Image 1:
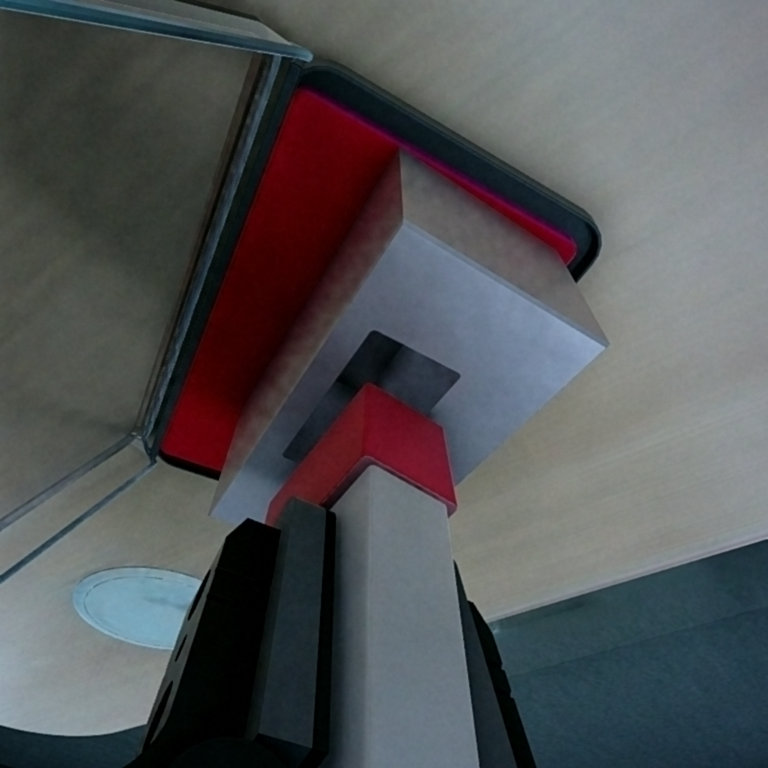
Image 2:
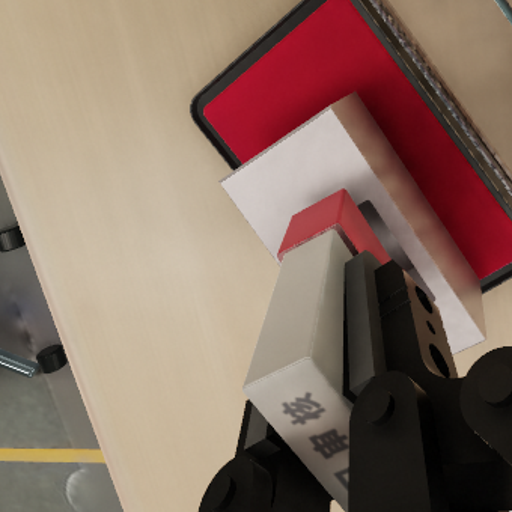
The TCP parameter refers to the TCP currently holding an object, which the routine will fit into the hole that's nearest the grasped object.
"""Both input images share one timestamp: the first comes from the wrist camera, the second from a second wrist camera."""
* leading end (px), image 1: [352, 467]
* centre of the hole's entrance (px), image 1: [365, 418]
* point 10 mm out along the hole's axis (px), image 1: [363, 455]
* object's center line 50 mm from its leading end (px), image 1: [335, 731]
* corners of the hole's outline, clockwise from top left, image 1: [372, 328], [462, 375], [360, 487], [280, 456]
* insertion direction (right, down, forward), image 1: [0.01, -0.63, 0.77]
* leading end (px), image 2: [350, 251]
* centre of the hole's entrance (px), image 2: [376, 264]
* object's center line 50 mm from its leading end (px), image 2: [336, 379]
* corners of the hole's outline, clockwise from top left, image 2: [316, 229], [368, 198], [437, 300], [384, 326]
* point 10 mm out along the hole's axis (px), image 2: [371, 280]
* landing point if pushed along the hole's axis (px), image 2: [353, 244]
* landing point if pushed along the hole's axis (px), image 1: [353, 450]
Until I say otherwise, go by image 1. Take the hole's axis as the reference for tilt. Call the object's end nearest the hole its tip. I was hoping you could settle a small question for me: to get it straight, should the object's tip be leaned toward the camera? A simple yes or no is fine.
Yes
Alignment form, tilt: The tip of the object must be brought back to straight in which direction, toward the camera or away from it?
The tip must be brought back 9° toward the camera.
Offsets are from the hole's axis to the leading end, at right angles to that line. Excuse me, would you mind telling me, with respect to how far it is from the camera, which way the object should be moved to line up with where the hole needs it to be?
Nearer the camera
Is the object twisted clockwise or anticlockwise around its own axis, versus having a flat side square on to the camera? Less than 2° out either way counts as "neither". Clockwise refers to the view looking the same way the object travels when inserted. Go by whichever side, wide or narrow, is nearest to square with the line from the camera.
clockwise
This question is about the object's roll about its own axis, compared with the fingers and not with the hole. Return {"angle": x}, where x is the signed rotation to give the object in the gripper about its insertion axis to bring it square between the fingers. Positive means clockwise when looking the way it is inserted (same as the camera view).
{"angle": -7}
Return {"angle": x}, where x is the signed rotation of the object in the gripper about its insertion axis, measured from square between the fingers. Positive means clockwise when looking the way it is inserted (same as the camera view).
{"angle": 7}
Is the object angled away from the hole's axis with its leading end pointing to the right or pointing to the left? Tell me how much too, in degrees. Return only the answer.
0°
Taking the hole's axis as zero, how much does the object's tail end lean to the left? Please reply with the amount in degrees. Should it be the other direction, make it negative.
0
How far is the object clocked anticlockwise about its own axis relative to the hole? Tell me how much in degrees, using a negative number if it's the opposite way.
-4
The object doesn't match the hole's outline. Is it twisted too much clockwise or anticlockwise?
clockwise
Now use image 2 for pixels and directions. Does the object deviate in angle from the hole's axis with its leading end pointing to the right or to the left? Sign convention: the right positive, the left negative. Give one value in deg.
-9
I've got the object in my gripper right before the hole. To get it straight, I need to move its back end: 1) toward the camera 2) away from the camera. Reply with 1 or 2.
1
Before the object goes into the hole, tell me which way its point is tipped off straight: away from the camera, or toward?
Toward
